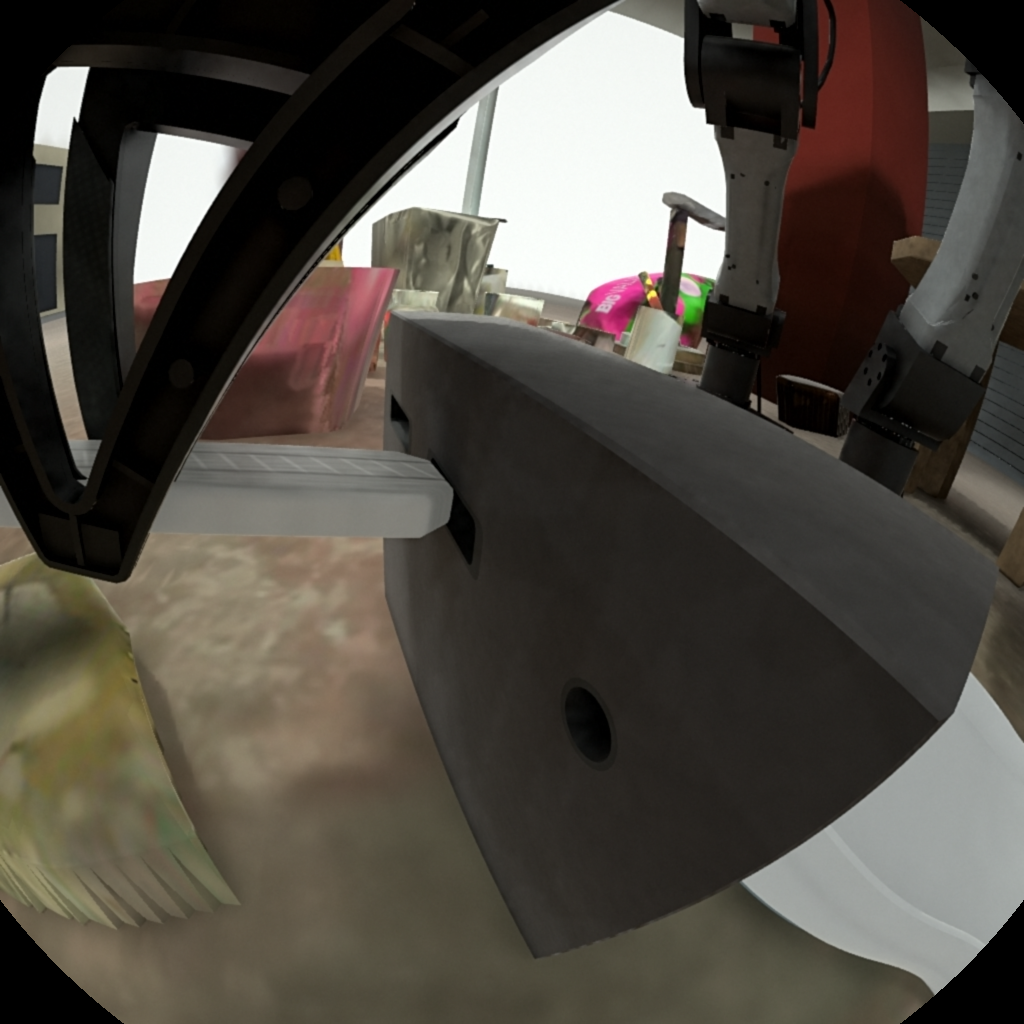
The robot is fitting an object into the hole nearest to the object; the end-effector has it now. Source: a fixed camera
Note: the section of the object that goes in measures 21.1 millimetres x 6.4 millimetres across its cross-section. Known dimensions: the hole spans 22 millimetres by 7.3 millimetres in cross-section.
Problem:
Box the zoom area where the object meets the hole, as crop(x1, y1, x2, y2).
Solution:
crop(120, 260, 540, 680)
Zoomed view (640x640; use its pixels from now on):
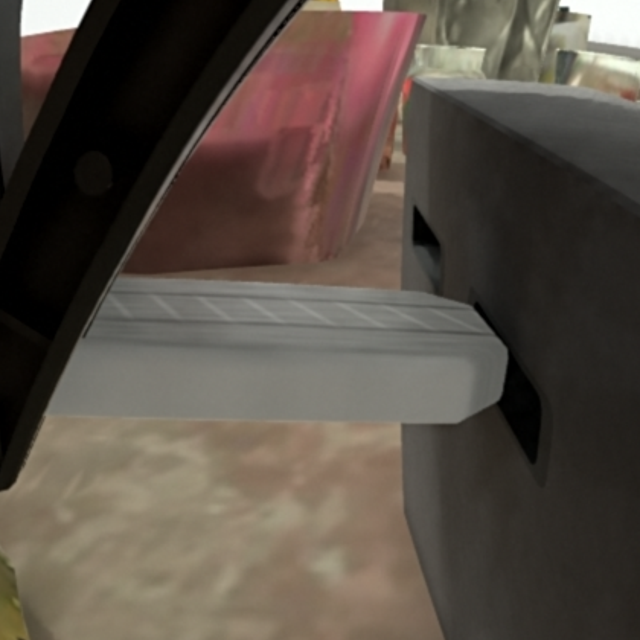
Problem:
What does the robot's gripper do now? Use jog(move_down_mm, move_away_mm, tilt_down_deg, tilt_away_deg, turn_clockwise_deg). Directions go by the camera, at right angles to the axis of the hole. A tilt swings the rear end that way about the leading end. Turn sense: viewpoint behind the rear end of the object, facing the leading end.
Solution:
jog(2.3, -2.0, 7, 2, 6)
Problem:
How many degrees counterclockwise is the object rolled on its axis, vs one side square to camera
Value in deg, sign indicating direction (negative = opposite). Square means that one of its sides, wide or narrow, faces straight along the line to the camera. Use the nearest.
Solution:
-20
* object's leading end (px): [488, 352]
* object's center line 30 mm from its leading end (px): [182, 340]
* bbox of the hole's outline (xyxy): [470, 296, 543, 472]
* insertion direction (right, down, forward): [0.90, -0.09, 0.42]
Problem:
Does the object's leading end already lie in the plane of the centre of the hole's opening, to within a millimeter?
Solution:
yes
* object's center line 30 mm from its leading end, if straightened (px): [184, 379]
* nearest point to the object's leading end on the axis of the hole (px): [495, 375]
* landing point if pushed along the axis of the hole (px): [493, 352]
